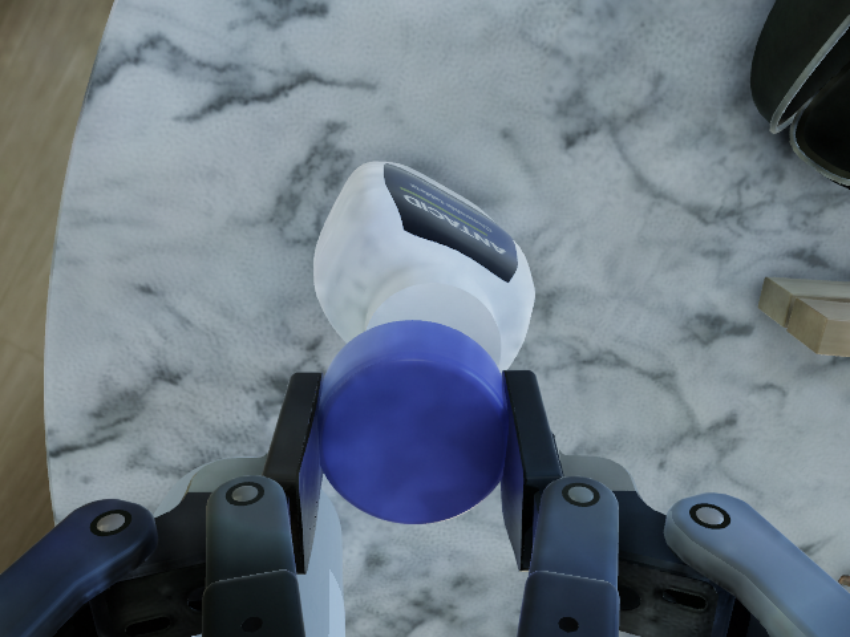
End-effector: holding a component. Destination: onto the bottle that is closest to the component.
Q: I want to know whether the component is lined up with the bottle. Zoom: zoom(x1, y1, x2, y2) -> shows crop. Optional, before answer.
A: zoom(200, 130, 590, 520)
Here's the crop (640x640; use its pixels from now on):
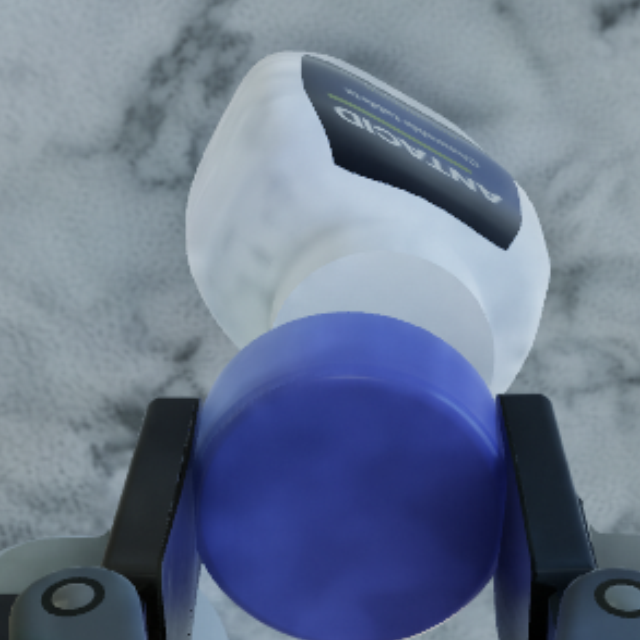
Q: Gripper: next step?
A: Swing the component's tail end 4 degrees nearer to the camera, pivoting on its leading end. Move the component 5.1 mm to the right and 2.2 mm further from the camera. Then push it straight on.
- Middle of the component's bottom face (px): (351,452)
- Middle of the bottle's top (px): (380,361)
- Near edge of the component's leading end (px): (338,309)
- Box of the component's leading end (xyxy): [197, 310, 504, 581]
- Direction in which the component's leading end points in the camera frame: [-0.01, -0.40, 0.92]
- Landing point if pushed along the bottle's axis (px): (346,351)
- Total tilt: 4 degrees
